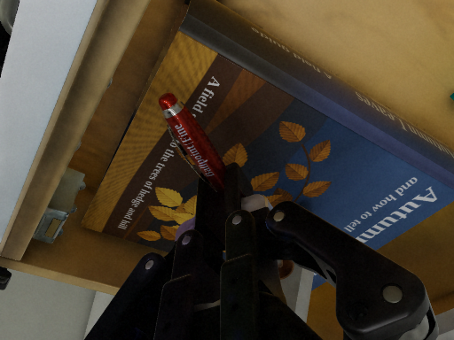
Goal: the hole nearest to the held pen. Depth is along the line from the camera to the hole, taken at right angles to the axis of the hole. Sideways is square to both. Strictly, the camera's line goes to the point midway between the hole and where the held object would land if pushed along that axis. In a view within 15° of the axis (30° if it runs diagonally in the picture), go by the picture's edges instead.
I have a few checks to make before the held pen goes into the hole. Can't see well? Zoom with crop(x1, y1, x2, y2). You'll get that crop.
crop(230, 230, 330, 330)
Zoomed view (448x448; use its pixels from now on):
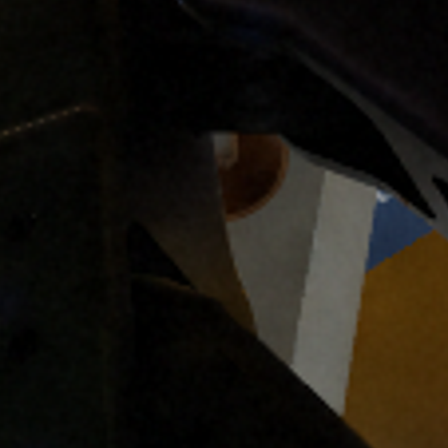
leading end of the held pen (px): (226, 157)
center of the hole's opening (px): (226, 161)
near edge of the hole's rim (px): (255, 204)
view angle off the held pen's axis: 39 degrees
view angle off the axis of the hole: 33 degrees
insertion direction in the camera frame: [0.41, 0.66, 0.63]
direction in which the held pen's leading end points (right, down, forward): [0.46, 0.70, 0.54]
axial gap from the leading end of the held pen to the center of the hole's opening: 3.5 mm
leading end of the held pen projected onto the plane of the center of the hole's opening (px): (233, 169)
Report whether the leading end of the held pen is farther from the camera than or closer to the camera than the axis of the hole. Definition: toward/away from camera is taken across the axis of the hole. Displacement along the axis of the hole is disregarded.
closer
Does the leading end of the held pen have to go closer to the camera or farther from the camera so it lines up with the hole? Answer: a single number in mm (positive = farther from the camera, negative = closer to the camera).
1.8
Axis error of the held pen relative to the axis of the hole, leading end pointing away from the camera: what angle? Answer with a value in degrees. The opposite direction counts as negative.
-6
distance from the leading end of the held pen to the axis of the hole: 1.8 mm
